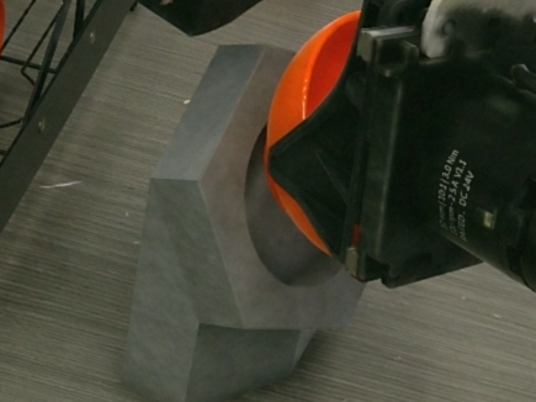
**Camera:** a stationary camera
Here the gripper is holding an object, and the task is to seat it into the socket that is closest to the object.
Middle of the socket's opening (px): [309, 194]
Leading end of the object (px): [301, 170]
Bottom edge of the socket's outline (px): [305, 288]
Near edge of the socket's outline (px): [244, 191]
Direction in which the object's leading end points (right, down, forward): [-0.76, 0.12, 0.64]
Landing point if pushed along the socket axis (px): [291, 170]
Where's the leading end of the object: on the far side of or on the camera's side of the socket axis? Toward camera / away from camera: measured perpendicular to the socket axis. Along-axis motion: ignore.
Camera's side
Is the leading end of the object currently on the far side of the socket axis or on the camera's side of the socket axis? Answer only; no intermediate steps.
Camera's side
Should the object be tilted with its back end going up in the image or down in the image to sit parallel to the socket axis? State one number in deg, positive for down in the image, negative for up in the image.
+13.6
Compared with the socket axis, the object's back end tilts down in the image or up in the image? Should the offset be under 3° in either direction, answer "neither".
Up
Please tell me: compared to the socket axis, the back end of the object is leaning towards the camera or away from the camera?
Towards
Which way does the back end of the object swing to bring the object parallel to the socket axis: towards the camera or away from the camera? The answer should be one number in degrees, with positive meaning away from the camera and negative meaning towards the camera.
+3.0
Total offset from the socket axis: 17 mm
